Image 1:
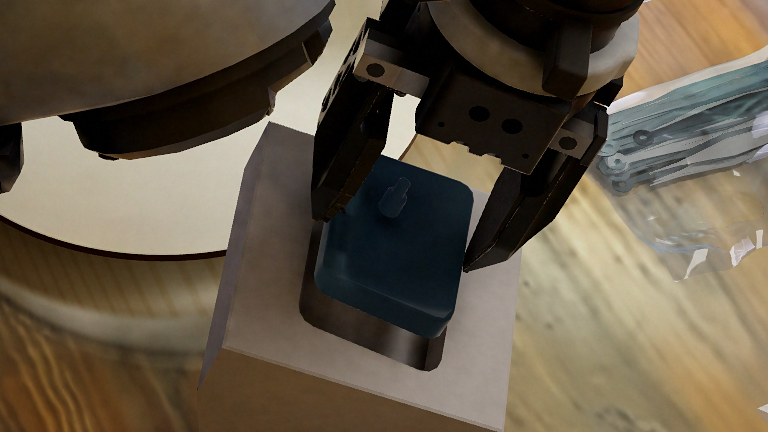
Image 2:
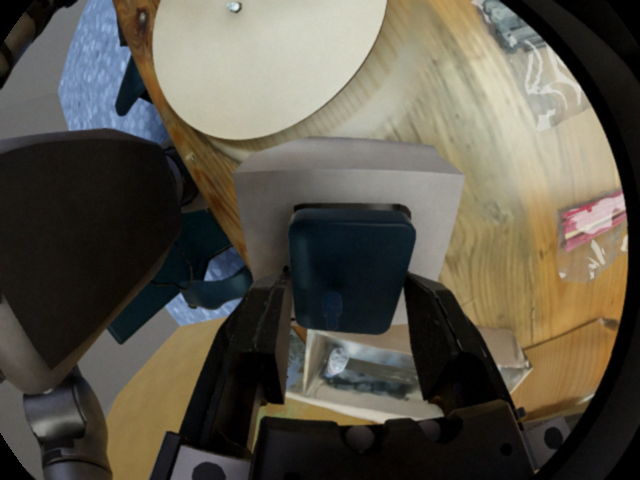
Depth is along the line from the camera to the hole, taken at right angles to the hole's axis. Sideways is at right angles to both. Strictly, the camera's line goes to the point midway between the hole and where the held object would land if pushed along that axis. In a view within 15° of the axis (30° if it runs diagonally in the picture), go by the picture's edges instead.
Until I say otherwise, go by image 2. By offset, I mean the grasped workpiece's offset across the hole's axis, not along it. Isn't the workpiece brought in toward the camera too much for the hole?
Yes

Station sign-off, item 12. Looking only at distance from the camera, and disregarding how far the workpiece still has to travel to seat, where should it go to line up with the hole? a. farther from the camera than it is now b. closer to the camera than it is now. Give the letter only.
a

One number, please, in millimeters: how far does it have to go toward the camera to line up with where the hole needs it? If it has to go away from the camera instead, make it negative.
-3.4 mm

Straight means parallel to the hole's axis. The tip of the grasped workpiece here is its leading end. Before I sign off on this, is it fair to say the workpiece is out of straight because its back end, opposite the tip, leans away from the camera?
No
